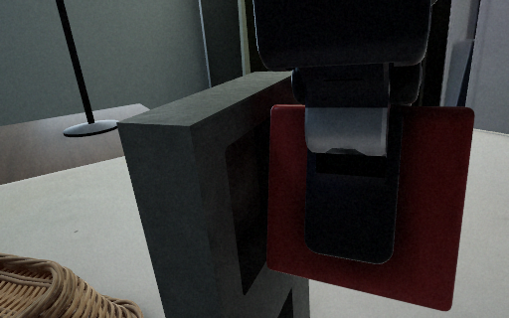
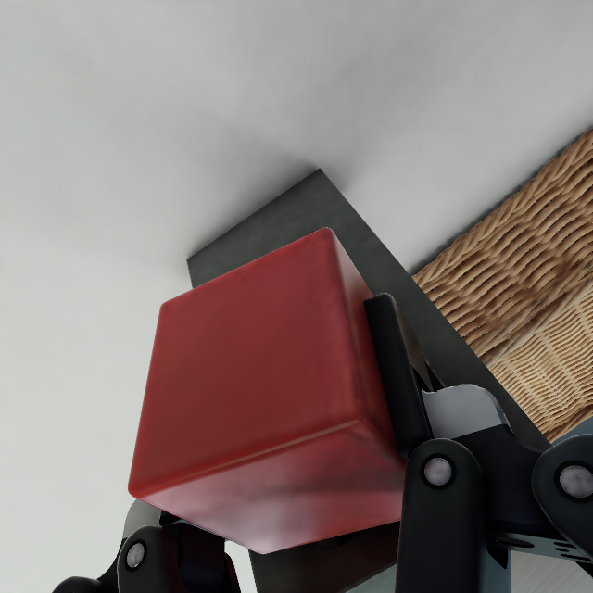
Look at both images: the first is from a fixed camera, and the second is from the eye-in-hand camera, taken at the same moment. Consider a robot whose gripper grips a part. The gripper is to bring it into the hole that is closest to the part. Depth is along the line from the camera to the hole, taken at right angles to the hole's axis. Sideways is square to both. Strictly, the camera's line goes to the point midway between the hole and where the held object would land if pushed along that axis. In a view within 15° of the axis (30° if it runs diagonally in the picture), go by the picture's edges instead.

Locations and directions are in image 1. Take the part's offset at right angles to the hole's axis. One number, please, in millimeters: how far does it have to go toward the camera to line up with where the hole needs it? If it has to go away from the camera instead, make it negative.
+5.7 mm
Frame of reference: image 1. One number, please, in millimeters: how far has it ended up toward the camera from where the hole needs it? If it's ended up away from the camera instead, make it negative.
-5.7 mm
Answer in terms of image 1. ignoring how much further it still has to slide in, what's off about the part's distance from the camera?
it's too far
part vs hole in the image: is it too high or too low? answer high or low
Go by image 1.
high
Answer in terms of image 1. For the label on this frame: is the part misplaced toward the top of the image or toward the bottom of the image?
Top
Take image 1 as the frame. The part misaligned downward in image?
No
